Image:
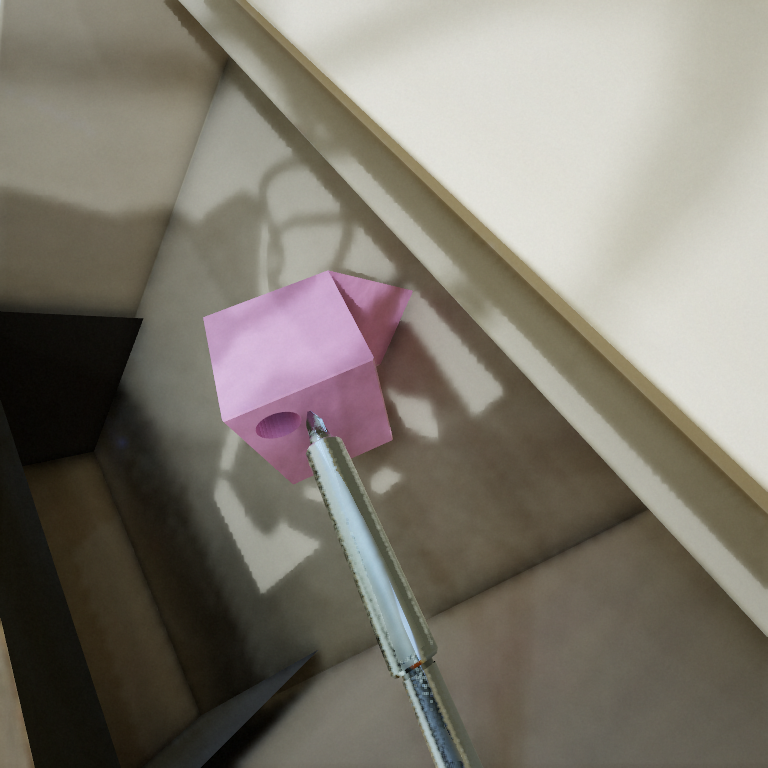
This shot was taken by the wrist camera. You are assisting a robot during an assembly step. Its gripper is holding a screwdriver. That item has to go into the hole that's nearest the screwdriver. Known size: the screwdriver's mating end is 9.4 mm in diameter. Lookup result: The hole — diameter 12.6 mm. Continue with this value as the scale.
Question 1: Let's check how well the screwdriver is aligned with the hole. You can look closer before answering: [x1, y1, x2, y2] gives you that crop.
[220, 320, 420, 520]
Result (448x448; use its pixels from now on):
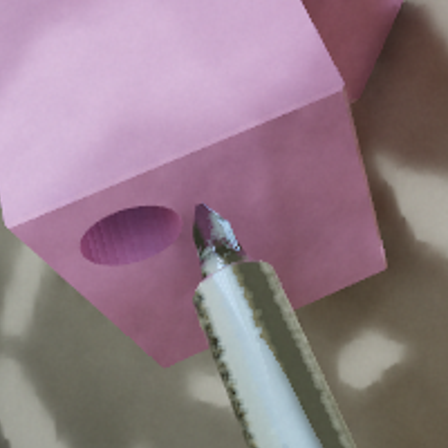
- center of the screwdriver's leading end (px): (199, 205)
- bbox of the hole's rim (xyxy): [80, 205, 182, 265]
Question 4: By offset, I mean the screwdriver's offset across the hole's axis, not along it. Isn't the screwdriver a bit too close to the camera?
Yes
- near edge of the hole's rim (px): (122, 210)
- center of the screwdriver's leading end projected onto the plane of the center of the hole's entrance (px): (190, 180)
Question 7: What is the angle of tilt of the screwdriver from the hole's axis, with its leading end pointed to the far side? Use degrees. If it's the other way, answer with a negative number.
1
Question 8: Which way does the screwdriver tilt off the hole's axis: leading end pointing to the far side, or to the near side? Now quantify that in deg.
1 degree to the far side
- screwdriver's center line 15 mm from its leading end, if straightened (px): (238, 317)
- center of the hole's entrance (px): (132, 236)
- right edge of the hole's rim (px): (182, 220)
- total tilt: 3 degrees
